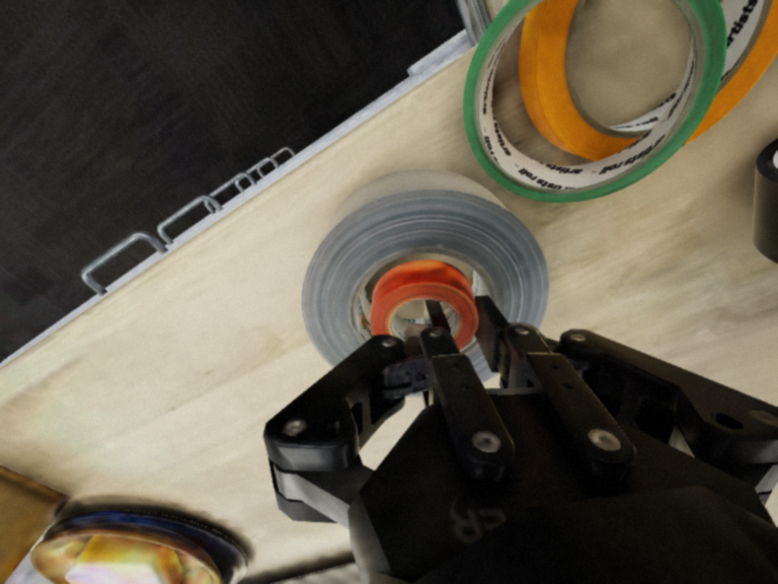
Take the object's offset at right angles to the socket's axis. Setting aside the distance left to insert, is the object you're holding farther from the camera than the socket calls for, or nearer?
Nearer

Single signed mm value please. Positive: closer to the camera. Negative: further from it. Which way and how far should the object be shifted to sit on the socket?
-11.4

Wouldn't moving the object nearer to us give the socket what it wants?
No

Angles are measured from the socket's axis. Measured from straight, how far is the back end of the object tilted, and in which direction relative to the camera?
5°, away from the camera
